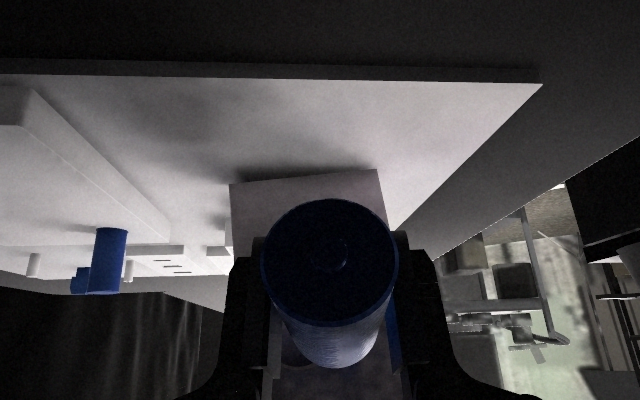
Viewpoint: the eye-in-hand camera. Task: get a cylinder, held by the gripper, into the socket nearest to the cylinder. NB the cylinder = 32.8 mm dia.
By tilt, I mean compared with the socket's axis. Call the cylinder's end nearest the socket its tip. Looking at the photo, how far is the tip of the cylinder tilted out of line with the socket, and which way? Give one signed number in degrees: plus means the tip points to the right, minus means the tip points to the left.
7.3°
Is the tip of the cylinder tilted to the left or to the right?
The tip is tilted to the right.
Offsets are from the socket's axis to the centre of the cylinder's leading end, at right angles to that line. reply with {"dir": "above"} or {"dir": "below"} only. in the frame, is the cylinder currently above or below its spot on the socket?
{"dir": "above"}
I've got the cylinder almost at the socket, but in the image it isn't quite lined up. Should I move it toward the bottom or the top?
bottom
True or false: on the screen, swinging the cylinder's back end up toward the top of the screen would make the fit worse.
True
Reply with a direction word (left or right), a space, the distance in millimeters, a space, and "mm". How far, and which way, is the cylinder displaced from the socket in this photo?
right 12.6 mm
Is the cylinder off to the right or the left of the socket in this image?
The right
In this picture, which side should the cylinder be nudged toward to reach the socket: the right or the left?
It should be nudged toward the left.
